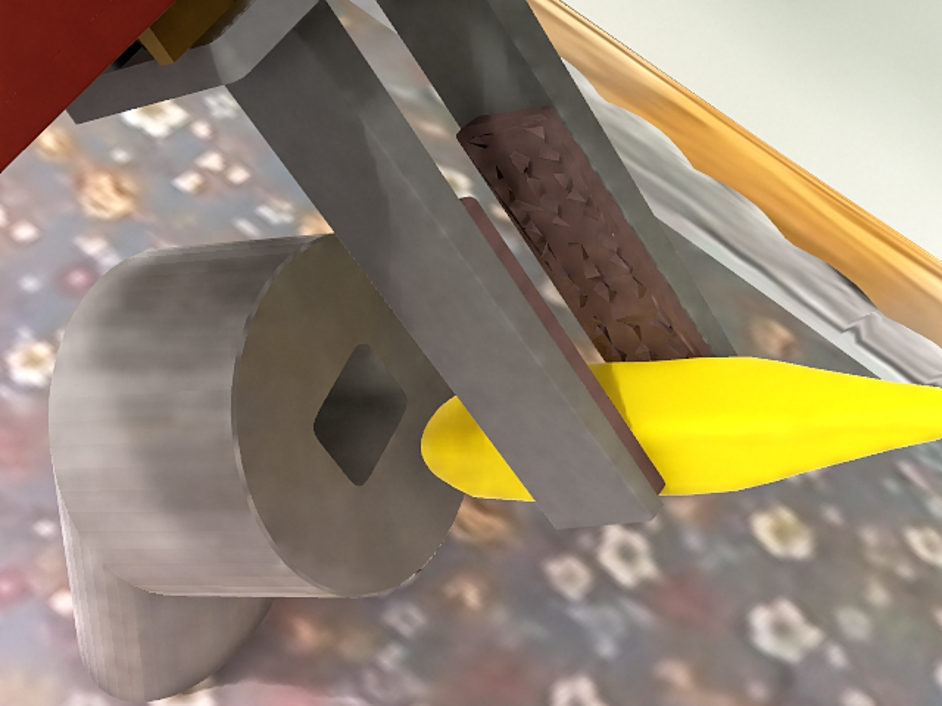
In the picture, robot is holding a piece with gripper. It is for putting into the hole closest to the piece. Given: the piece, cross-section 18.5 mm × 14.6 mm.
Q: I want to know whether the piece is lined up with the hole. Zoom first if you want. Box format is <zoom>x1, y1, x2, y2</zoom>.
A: <zoom>260, 80, 830, 650</zoom>
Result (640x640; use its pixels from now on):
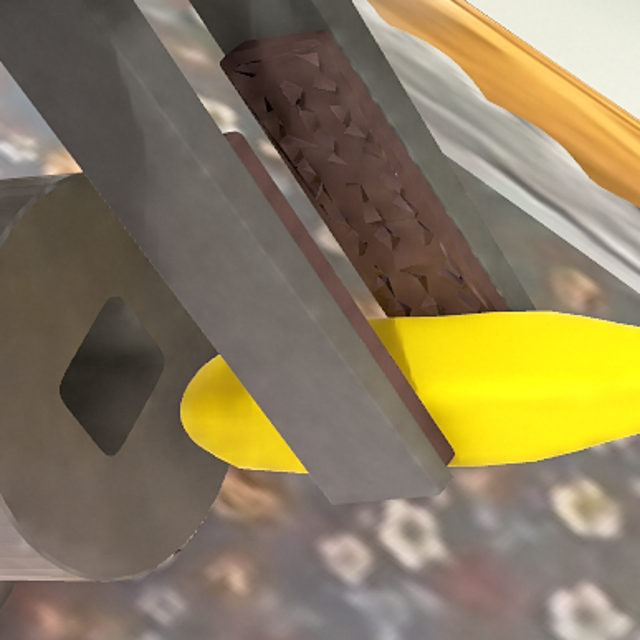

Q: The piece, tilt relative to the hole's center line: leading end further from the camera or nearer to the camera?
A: further

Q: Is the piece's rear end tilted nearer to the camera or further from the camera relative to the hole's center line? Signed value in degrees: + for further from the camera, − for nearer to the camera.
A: -5

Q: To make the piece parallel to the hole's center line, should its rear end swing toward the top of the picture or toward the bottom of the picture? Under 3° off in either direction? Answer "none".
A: none

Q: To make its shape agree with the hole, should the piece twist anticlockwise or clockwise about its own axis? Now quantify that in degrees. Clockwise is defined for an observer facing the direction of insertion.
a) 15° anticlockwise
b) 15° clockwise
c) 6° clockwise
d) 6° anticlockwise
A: d

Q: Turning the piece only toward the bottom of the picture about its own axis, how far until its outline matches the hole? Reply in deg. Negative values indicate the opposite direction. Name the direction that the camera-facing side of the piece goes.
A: 6

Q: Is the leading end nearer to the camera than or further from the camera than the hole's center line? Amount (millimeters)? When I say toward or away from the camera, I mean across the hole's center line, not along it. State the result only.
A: 3 mm further

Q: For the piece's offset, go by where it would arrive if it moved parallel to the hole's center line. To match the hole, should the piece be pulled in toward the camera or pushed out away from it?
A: Pulled in

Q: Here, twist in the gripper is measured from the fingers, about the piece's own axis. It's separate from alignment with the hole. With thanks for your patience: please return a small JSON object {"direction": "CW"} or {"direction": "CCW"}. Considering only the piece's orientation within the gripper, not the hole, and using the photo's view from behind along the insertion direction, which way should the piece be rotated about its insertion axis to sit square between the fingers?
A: {"direction": "CW"}

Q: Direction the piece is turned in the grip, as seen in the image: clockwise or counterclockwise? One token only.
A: counterclockwise

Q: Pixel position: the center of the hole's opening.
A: (113, 375)

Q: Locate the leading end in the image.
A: (211, 403)

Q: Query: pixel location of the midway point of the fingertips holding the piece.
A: (439, 416)

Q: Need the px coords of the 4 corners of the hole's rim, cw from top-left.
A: (113, 287), (169, 360), (112, 464), (53, 391)

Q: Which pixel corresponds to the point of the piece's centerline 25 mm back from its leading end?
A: (341, 396)

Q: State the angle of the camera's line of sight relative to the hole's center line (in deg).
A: 48

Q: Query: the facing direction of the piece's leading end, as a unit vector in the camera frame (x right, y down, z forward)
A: [-0.71, 0.05, 0.71]

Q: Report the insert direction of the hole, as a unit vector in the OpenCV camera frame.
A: [-0.77, 0.04, 0.64]

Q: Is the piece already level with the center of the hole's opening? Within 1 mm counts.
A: no

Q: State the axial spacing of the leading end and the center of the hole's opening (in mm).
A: 16

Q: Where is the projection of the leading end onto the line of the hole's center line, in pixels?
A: (197, 372)

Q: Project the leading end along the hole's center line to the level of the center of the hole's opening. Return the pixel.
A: (127, 405)
